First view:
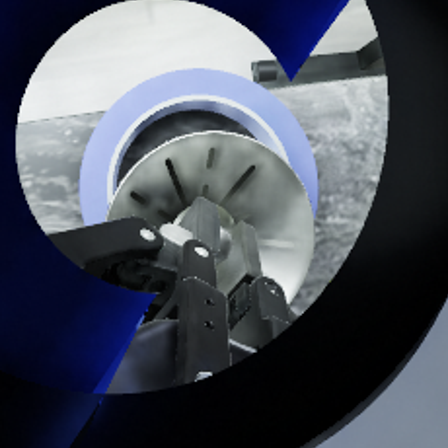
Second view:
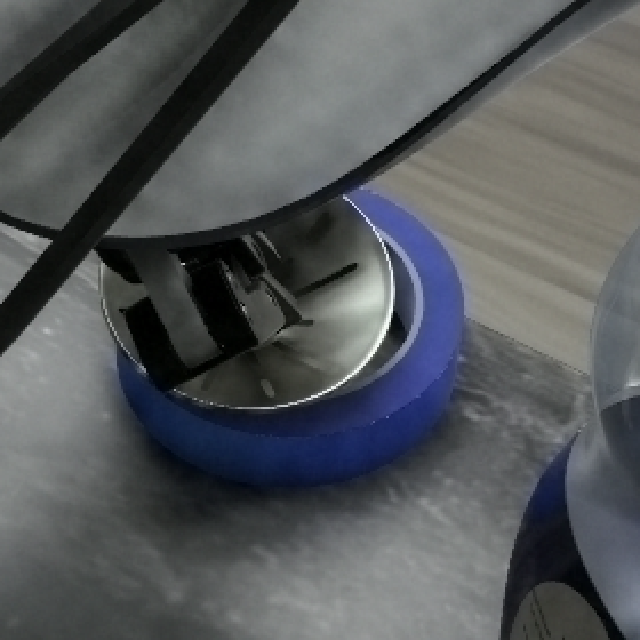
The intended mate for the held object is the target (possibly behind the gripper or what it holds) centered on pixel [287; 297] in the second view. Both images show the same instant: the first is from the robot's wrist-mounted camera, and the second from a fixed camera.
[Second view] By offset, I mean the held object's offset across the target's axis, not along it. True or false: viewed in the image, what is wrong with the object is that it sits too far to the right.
False

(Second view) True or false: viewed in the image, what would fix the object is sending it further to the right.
True

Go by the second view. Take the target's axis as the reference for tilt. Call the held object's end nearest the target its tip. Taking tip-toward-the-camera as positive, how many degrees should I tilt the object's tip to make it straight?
9 degrees

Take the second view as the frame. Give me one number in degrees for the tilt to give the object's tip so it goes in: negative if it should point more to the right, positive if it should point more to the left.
-4°

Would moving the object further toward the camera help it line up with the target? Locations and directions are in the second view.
No

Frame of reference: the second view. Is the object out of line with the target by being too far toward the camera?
Yes

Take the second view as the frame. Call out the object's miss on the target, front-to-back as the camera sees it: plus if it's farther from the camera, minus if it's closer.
-14.8 mm
